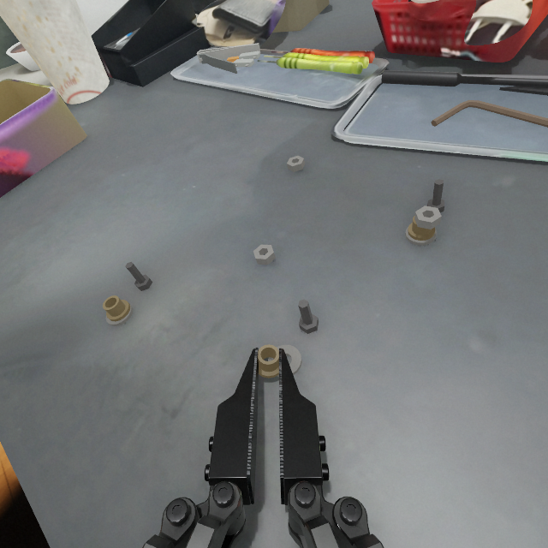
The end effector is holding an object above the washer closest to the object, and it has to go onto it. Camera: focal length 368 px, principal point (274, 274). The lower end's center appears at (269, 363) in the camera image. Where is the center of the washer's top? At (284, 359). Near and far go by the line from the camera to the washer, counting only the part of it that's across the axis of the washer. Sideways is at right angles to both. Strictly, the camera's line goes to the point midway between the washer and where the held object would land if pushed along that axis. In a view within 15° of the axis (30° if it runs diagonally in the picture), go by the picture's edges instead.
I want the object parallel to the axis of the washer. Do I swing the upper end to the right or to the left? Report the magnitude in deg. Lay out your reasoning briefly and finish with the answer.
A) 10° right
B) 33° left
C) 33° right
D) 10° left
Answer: Lower end at (269, 363)
10 mm back along its center line: (268, 353)
If it were straight, that would be at (264, 353)
The difference has a component of 4.2 px to the right
At about 2.28 px/mm, that's 4.2 / 2.28 = 1.8 mm
Its upper end leans asin(1.8 / 10) = 10° that way, so its lower end points to the left
Answer: D
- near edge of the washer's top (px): (291, 374)
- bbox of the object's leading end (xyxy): [254, 350, 284, 377]
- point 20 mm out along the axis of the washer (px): (275, 338)
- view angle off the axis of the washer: 29°
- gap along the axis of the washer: 2.0 mm
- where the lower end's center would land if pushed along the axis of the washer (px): (270, 365)
